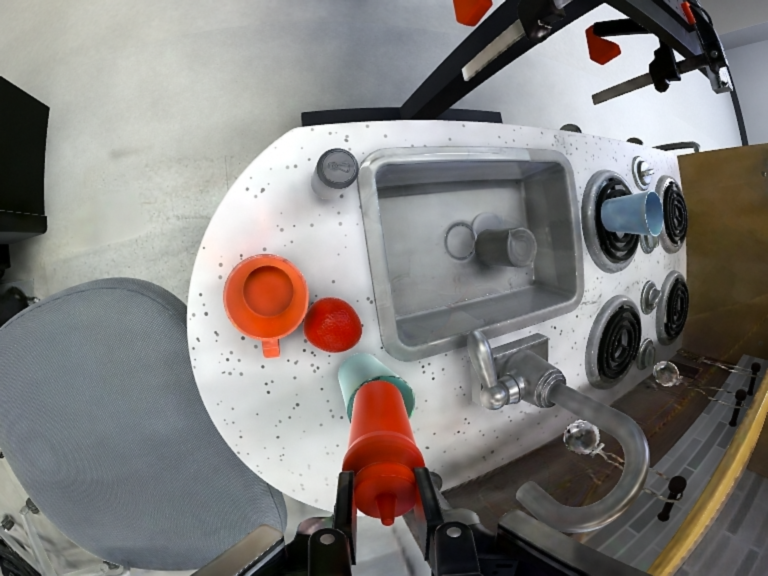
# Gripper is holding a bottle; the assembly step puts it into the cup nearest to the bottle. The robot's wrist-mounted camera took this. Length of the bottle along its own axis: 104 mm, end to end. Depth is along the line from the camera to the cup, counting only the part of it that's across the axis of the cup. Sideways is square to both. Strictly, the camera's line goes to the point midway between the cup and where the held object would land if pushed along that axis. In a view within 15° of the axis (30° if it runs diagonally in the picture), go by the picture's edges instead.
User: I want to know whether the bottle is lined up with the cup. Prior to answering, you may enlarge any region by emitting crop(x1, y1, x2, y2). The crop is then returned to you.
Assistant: crop(280, 320, 510, 550)
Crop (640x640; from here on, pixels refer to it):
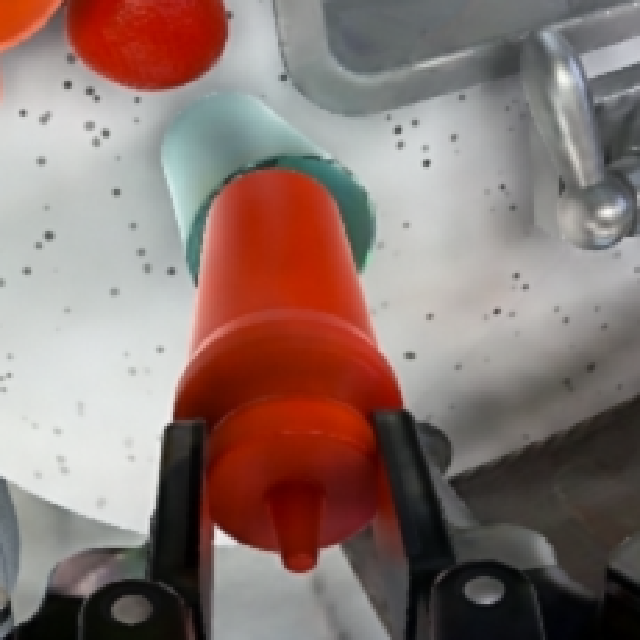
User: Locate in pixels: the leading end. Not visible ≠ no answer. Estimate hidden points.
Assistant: (273, 226)
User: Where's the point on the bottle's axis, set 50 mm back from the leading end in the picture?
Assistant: (282, 348)
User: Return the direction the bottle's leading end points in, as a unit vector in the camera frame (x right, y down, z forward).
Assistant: [-0.05, -0.14, 0.99]
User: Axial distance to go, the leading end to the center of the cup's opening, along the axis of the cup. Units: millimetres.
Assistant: 9 mm
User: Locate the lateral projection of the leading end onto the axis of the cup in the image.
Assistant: (295, 259)
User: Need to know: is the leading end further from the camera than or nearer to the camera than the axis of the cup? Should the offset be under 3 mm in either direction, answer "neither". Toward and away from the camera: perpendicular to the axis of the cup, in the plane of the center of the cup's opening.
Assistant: nearer
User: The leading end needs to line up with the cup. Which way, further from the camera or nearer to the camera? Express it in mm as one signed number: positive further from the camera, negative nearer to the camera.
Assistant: 11
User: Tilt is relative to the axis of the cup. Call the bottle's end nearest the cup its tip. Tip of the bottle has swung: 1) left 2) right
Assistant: 2
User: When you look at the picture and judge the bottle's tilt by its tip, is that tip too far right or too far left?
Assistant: The tip is too far right.
